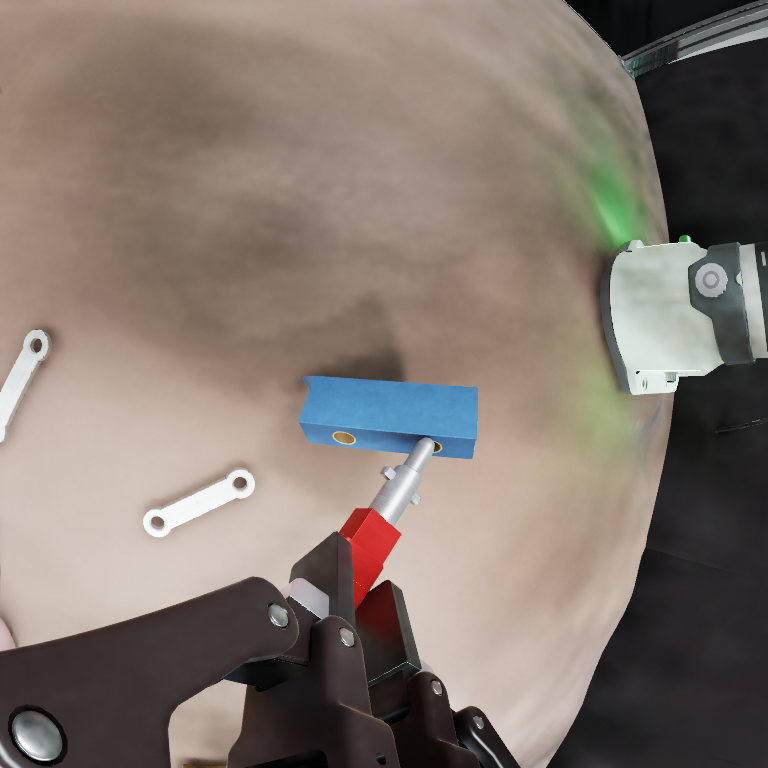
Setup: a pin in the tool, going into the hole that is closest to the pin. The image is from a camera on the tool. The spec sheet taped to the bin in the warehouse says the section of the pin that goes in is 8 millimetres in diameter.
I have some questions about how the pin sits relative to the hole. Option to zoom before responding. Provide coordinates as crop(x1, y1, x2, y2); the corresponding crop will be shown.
crop(380, 400, 490, 510)
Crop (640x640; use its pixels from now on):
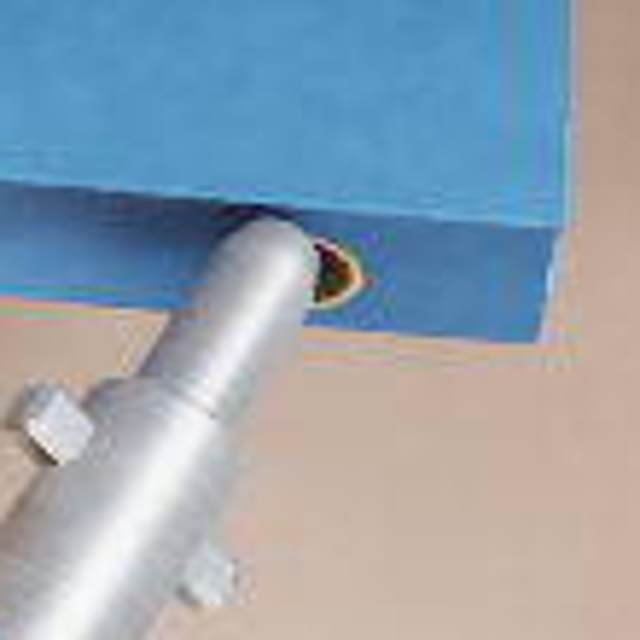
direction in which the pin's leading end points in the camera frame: [0.51, -0.64, 0.58]
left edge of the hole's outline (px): (227, 264)
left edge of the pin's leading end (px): (244, 224)
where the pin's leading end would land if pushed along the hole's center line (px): (286, 229)
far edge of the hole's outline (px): (285, 302)
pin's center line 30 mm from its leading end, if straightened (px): (232, 629)
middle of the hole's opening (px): (290, 272)
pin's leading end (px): (284, 241)
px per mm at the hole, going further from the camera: 6.8
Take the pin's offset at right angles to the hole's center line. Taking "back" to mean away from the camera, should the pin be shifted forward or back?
back
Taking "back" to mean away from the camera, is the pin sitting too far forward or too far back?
too far forward
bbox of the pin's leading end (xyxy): [244, 210, 325, 272]
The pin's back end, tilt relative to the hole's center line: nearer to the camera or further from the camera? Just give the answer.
nearer
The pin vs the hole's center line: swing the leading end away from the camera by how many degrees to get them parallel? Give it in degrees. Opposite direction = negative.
-4
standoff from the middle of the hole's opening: 1.1 mm
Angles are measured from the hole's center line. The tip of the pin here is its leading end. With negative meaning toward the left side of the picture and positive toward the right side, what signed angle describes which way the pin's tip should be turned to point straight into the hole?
-20°
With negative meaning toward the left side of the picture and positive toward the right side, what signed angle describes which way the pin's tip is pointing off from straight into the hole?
+20°
